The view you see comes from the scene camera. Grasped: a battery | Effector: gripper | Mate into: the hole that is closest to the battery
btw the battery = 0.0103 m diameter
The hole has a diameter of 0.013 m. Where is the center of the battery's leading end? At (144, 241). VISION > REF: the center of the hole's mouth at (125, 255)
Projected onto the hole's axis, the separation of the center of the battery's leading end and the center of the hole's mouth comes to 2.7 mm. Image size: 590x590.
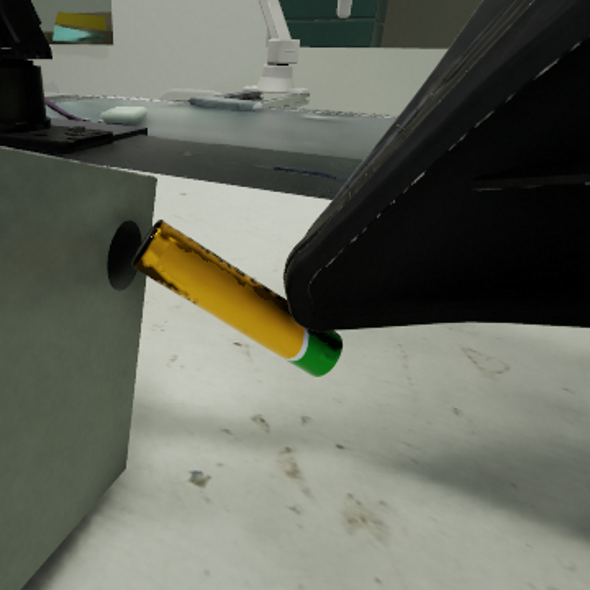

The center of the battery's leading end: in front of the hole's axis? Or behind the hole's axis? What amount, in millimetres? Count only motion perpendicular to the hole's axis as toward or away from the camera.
behind, 0.9 mm
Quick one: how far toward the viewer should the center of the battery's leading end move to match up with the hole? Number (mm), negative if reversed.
0.9
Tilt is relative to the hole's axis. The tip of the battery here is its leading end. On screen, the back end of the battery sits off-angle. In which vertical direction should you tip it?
Up
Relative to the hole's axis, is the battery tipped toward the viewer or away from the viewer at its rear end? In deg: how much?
away, 30°
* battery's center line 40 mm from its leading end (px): (315, 348)
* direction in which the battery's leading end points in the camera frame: [-0.83, -0.53, -0.19]
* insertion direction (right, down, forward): [-0.94, -0.16, 0.30]
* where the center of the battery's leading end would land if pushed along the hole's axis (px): (130, 239)
